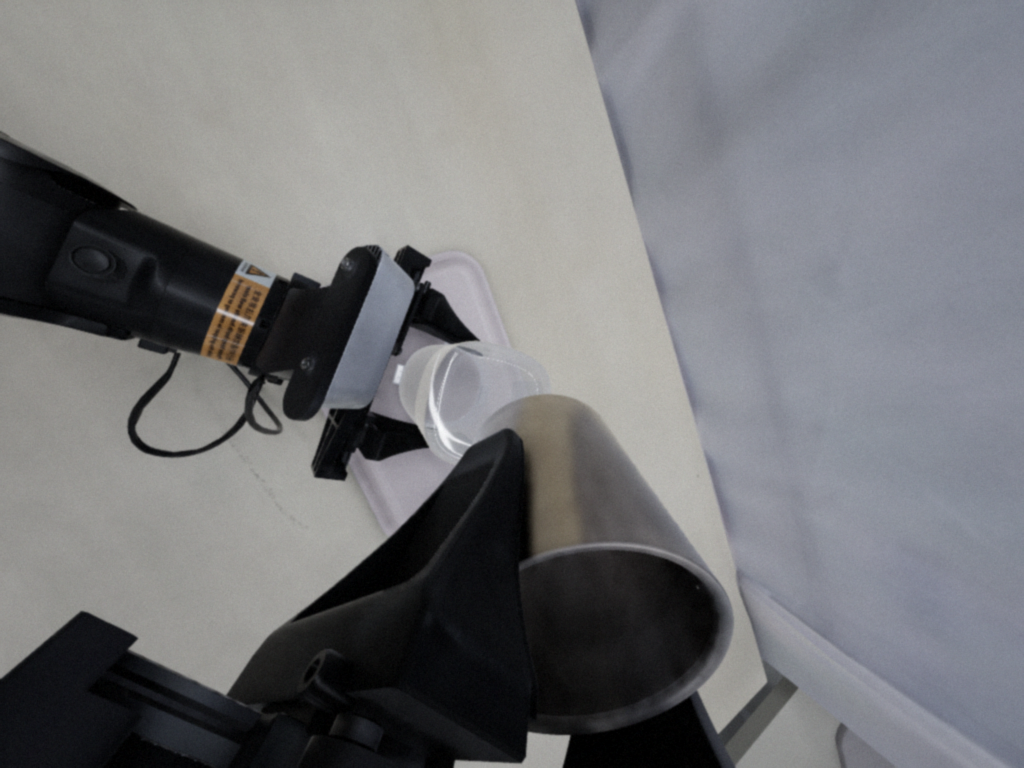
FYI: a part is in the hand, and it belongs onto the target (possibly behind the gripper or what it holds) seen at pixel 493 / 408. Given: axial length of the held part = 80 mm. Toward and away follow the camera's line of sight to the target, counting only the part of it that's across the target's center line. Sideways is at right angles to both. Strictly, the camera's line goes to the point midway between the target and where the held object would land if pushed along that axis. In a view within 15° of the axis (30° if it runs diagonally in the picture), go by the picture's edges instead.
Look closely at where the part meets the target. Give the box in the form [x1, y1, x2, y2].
[360, 210, 800, 650]
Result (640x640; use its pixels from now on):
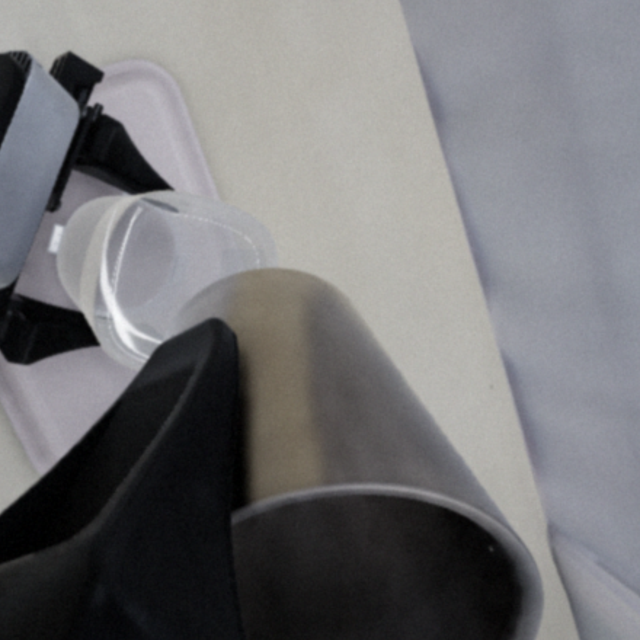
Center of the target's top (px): [194, 288]
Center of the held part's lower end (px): [266, 366]
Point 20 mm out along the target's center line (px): [214, 297]
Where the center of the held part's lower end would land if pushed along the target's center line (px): [242, 351]
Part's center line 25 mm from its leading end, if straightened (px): [307, 393]

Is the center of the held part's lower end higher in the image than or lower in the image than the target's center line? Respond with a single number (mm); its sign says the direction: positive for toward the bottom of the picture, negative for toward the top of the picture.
10.9

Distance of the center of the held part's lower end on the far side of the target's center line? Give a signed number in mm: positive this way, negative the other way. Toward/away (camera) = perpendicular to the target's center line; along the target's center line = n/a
27.9

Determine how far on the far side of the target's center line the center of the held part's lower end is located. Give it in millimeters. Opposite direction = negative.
27.9

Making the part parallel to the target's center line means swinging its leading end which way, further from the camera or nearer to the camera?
Nearer

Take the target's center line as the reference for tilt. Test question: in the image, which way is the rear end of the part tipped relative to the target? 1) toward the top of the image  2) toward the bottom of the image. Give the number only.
2
